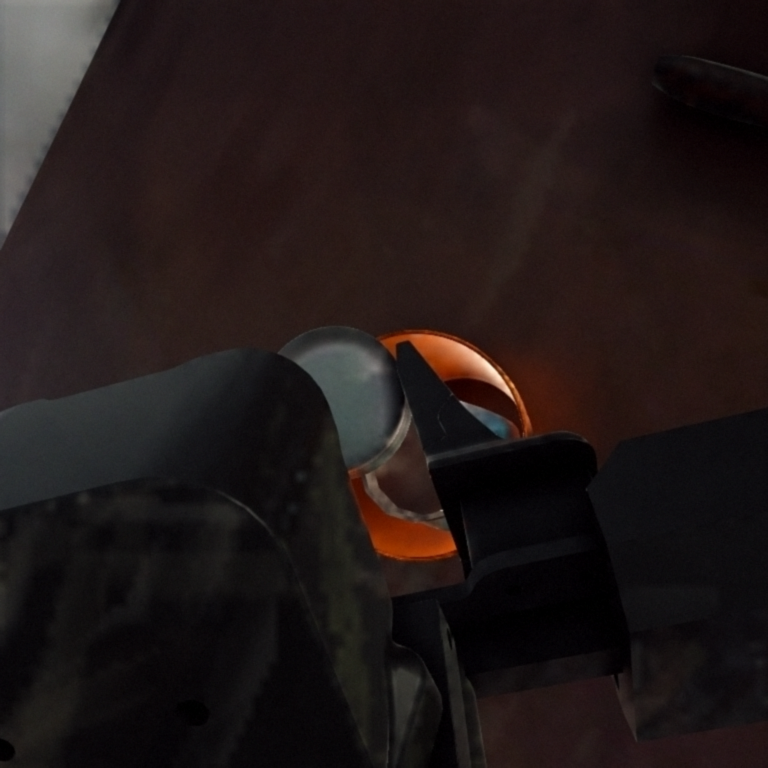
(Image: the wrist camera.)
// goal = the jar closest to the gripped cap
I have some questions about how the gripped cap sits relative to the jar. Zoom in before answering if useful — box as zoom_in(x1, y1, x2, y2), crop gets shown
zoom_in(200, 270, 530, 600)
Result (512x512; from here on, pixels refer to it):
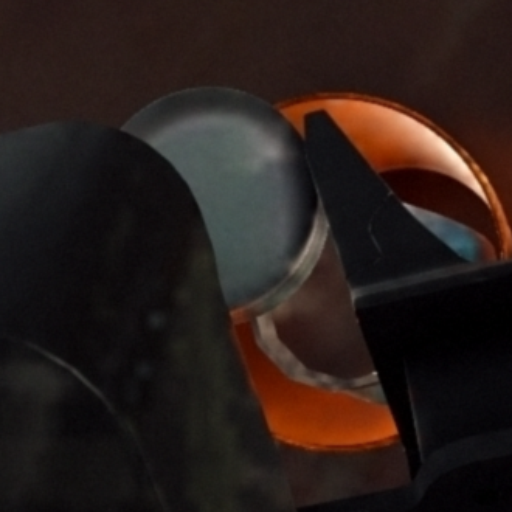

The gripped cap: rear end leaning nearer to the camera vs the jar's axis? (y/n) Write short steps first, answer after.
Leading end at [218, 213]
10 mm back along its center line: [204, 201]
If it were straight, that would be at [196, 210]
The difference has a component of 6.6 px nearer to the camera
At about 5.17 px/mm, that's 6.6 / 5.17 = 1.3 mm
Its rear end leans asin(1.3 / 10) = 7° that way, so its leading end points further from the camera
So: Yes

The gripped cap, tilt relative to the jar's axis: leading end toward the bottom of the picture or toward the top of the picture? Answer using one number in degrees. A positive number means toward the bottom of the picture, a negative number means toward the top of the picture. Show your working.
Leading end at [218, 213]
10 mm back along its center line: [204, 201]
If it were straight, that would be at [196, 210]
The difference has a component of 9.9 px toward the top of the picture
At about 5.62 px/mm, that's 9.9 / 5.62 = 1.8 mm
Its rear end leans asin(1.8 / 10) = 10° that way, so its leading end points toward the bottom of the picture
So: 10

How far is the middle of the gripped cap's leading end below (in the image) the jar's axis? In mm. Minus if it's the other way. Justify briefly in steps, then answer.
Leading end at [218, 213], jar at [332, 296]
Gap along the axis ≈ 13.0 mm
Pushed straight on, it lands at [243, 217]
Its miss has a component of 75.1 px toward the top of the picture
Scale that way ≈ 5.14 px/mm
Offset = 75.1 / 5.14 = 14.6 mm
So: -14.6

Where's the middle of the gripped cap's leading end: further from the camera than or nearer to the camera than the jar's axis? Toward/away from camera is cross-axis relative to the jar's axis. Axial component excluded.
Further

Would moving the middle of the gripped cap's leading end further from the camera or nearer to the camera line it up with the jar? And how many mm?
19.1 mm nearer

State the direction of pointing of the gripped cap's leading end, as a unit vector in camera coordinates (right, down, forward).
[0.19, 0.26, 0.95]

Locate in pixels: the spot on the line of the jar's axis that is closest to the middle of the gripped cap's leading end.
[312, 298]
